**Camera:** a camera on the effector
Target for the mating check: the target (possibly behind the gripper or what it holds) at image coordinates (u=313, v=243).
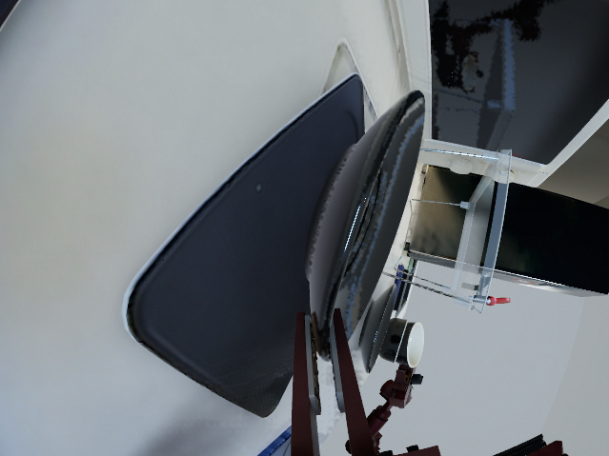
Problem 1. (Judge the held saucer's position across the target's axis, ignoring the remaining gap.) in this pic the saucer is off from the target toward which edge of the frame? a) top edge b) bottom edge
a
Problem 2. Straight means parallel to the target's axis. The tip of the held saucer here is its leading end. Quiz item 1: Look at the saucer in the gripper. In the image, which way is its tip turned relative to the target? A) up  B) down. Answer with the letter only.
A
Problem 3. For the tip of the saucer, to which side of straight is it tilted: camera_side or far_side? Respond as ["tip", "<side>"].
["tip", "camera_side"]
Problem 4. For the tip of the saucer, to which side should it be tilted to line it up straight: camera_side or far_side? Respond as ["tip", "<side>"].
["tip", "far_side"]
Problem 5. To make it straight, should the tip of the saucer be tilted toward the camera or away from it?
The tip should be tilted 3° away from the camera.
